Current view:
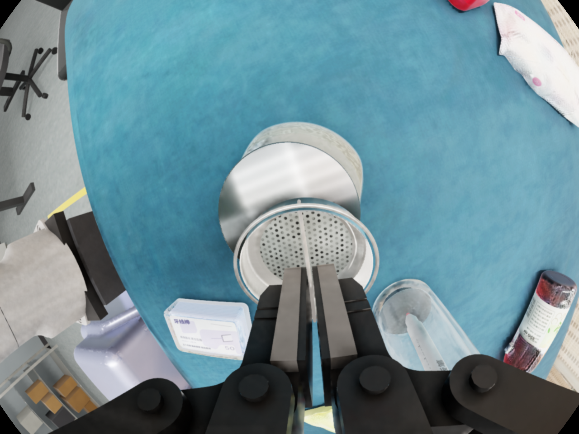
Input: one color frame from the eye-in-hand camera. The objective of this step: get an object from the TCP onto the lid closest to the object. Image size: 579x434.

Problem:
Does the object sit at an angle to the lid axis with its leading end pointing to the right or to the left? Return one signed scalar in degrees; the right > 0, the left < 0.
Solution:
-5
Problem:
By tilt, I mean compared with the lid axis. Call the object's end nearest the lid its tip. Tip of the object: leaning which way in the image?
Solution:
Left
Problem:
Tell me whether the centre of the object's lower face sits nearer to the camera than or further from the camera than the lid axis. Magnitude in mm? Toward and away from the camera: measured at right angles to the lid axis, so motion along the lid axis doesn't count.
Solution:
8 mm further
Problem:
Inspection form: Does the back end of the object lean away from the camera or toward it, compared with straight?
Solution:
The back end leans 12° away from the camera.
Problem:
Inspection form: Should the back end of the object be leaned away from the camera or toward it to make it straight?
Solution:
The back end should be leaned 12° toward the camera.
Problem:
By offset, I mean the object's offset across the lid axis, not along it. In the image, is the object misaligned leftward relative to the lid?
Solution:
No
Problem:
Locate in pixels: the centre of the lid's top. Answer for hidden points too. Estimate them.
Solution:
[287, 216]
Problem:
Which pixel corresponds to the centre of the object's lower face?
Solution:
[306, 250]
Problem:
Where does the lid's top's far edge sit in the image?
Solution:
[272, 279]
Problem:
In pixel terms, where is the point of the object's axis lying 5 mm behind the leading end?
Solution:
[306, 258]
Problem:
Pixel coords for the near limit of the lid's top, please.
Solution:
[304, 142]
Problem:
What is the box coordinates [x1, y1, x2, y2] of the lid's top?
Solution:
[217, 141, 360, 281]
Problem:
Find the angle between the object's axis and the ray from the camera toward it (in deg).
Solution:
34
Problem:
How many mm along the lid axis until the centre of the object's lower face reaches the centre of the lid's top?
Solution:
Can't tell exactly from nearly end-on: probably 7 to 18 mm. A side view would settle it.
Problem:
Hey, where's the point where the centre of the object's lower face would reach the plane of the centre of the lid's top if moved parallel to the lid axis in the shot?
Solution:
[307, 240]
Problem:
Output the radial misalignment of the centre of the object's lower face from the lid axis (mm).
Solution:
14
